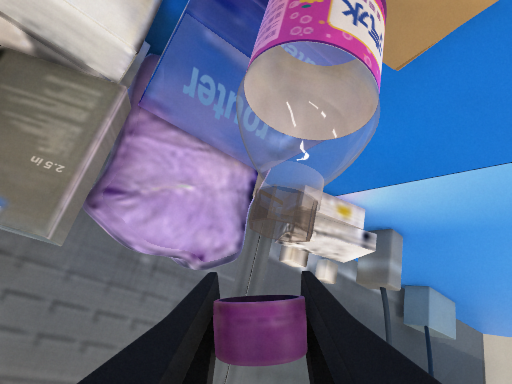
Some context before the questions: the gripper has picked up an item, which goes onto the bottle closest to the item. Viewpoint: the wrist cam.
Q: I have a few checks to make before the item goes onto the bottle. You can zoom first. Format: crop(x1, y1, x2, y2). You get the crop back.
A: crop(170, 124, 430, 384)
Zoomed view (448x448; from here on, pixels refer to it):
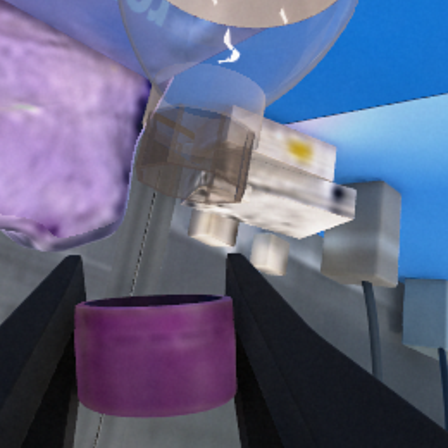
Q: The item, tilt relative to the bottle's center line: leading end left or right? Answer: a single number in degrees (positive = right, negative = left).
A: -15
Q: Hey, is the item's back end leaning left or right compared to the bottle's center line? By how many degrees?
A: 15° right
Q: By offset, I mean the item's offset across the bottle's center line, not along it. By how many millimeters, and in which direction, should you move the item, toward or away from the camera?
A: 2.6 mm away from the camera
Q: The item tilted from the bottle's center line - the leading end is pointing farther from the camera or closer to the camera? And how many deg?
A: 11° closer
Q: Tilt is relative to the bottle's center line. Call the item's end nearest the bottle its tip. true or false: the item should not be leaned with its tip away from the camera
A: false
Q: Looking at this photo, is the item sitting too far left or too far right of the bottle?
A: It's sitting too far left.
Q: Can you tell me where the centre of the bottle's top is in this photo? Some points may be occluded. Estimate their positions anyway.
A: (189, 185)
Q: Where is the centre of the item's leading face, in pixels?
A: (153, 300)
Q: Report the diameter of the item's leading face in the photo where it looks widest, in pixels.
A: 159
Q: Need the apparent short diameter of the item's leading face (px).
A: 13
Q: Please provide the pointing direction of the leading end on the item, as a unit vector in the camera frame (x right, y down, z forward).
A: [-0.04, -0.97, 0.24]
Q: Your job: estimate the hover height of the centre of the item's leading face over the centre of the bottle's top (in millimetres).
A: 24.8
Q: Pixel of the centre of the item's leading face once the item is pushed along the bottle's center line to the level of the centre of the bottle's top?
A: (179, 179)
